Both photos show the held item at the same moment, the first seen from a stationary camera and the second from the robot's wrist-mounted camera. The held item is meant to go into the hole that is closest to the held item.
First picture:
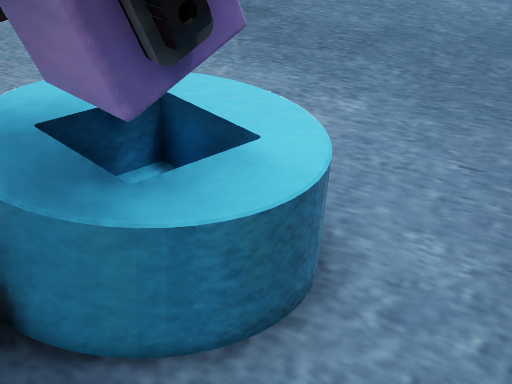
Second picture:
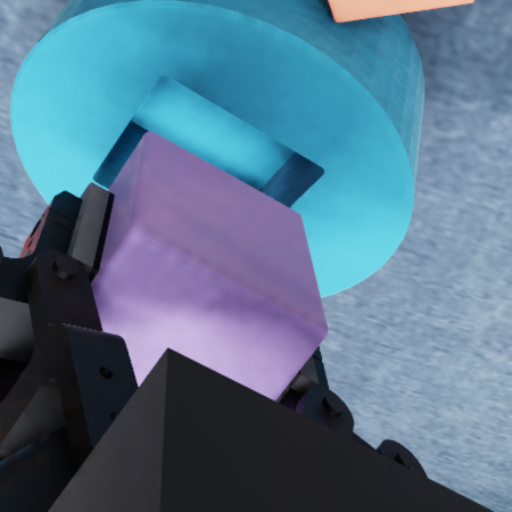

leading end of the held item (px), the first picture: (145, 56)
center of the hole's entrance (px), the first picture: (148, 131)
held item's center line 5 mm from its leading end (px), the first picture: (139, 43)
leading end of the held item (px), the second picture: (177, 243)
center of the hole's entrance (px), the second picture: (201, 175)
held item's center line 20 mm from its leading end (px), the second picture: (175, 285)
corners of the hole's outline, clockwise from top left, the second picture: (162, 73), (327, 170), (235, 260), (90, 179)
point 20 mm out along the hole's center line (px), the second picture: (182, 225)
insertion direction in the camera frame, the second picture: [0.25, -0.59, 0.77]
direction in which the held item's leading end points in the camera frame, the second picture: [-0.05, -0.30, 0.95]
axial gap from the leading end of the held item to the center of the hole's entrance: 27.1 mm
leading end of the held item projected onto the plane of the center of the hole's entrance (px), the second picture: (204, 173)
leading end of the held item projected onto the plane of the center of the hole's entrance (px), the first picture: (145, 131)
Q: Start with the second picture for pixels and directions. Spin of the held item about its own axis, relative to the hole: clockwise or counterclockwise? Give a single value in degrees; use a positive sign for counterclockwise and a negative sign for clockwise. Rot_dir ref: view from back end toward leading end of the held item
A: -2
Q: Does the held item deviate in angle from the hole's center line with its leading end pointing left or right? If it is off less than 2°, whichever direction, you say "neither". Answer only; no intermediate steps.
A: left
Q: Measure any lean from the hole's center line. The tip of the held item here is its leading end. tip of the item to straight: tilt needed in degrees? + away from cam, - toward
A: -24°
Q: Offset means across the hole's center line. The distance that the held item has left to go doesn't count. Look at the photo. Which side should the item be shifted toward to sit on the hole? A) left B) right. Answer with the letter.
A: A
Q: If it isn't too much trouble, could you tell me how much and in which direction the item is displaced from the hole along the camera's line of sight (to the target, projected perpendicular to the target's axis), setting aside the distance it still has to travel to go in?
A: 1.1 mm toward the camera
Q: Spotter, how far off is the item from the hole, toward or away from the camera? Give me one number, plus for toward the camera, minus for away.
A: +1.1 mm
